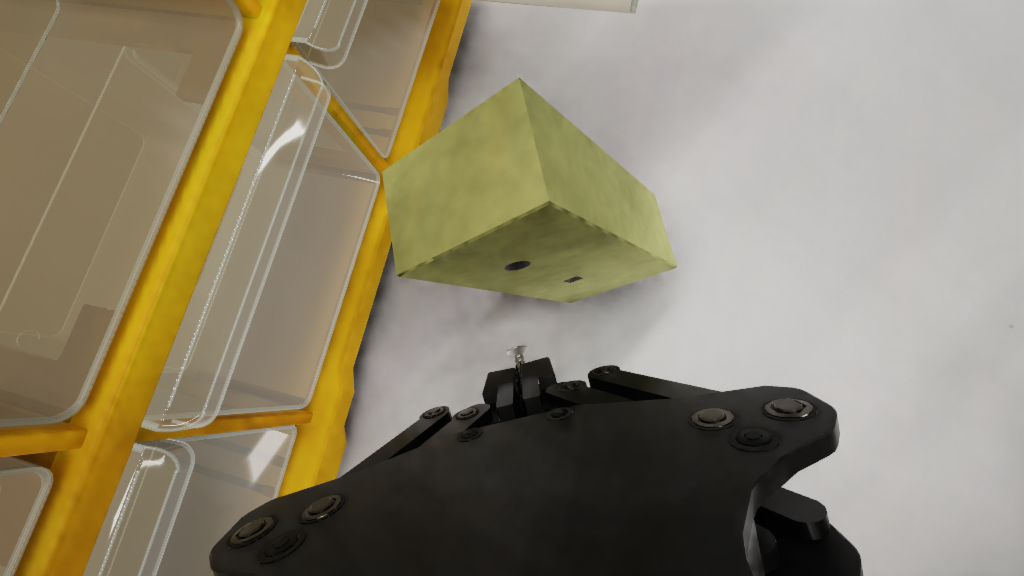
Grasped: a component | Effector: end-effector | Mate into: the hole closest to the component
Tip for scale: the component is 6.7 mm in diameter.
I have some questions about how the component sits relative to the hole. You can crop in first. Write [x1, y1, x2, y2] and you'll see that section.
[410, 230, 560, 380]
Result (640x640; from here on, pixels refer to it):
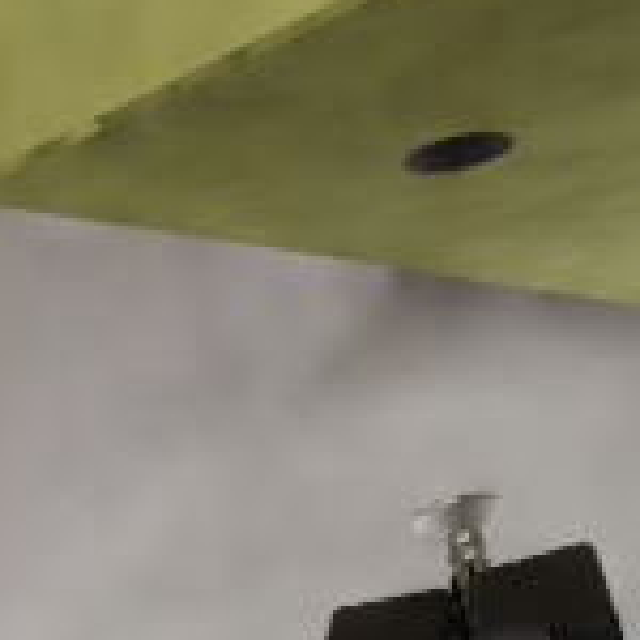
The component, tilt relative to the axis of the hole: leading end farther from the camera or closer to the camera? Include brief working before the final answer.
If it were straight, the component would be seen about 83° from end-on
It's seen about 77° from end-on
Its back end leans 83 - 77 = 6° closer to the camera, so its leading end points farther from the camera
So: Farther
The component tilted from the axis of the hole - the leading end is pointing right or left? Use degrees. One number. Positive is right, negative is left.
-1
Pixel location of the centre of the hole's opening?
(459, 153)
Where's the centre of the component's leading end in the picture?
(456, 505)
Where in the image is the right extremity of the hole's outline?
(511, 142)
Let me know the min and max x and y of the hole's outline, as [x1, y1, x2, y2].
[406, 133, 511, 171]
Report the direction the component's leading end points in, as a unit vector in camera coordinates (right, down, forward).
[-0.21, -0.91, 0.35]
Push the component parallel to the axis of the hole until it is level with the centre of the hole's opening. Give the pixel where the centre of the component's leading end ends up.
(390, 178)
